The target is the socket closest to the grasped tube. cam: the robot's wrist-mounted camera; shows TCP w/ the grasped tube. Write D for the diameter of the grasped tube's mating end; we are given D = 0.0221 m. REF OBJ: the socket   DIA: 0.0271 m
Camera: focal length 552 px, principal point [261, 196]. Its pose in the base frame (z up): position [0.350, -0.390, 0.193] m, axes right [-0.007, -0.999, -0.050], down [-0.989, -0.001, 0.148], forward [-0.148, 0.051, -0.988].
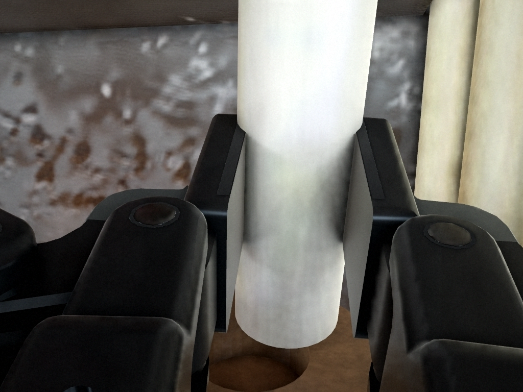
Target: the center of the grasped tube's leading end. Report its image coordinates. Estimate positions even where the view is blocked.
[286, 313]

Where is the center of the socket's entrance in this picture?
[250, 351]

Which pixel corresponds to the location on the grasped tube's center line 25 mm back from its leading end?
[292, 213]

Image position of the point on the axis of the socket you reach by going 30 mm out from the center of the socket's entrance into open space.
[254, 233]

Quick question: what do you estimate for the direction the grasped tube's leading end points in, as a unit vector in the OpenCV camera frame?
[-0.03, 0.88, 0.47]

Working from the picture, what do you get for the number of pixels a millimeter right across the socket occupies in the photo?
4.3

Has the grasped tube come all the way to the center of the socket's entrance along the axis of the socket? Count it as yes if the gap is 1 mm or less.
No

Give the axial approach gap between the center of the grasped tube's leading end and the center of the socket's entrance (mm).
12.7

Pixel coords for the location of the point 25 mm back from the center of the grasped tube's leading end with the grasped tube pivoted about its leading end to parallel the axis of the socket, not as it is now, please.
[291, 206]

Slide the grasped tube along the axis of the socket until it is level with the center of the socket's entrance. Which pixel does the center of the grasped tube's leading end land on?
[283, 361]

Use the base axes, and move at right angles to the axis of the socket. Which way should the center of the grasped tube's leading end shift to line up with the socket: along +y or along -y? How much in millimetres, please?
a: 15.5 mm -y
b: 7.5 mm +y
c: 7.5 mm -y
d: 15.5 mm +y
b

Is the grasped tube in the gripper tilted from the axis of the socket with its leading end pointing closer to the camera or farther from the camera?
Farther

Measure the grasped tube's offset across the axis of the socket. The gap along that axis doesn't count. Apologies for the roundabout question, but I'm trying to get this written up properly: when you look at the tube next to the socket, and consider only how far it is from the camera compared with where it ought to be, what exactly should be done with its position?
Move it farther from the camera

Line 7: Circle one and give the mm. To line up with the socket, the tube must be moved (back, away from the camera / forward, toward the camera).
Back, away from the camera, 3.2 mm

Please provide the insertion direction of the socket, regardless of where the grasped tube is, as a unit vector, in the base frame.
[-0.98, 0.05, -0.22]

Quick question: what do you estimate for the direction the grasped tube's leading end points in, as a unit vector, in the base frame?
[-0.94, 0.05, -0.34]

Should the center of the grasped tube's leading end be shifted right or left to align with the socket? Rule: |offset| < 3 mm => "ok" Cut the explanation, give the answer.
Left

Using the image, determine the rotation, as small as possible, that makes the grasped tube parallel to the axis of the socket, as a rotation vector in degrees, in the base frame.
[0, 7, 1]
